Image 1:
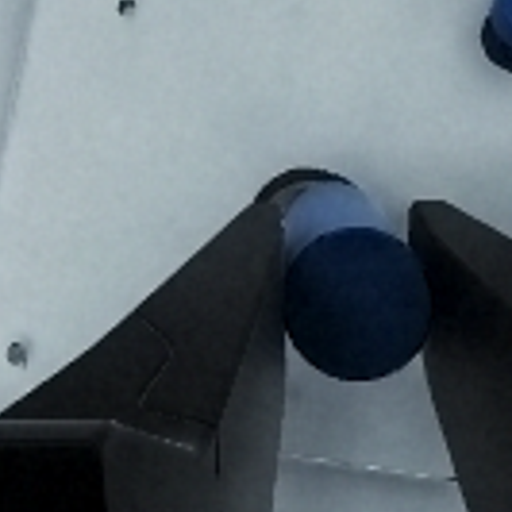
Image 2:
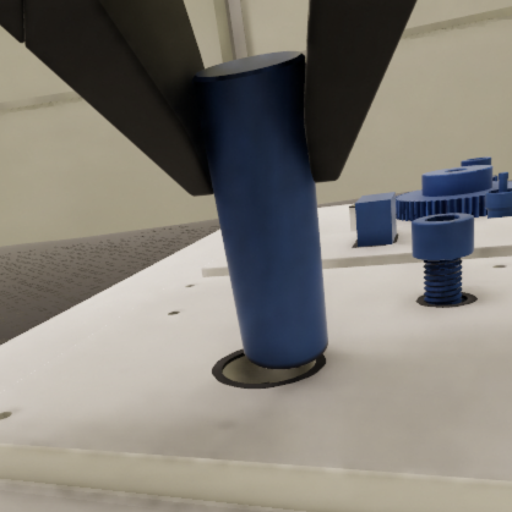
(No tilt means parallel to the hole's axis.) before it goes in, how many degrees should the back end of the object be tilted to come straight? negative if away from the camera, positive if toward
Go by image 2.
-14°

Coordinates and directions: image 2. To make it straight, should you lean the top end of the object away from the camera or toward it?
away

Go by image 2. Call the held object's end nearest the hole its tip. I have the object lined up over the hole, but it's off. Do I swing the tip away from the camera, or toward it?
Toward the camera.

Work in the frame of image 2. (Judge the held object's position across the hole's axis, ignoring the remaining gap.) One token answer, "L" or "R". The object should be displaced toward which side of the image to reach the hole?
L

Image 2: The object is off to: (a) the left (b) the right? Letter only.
b
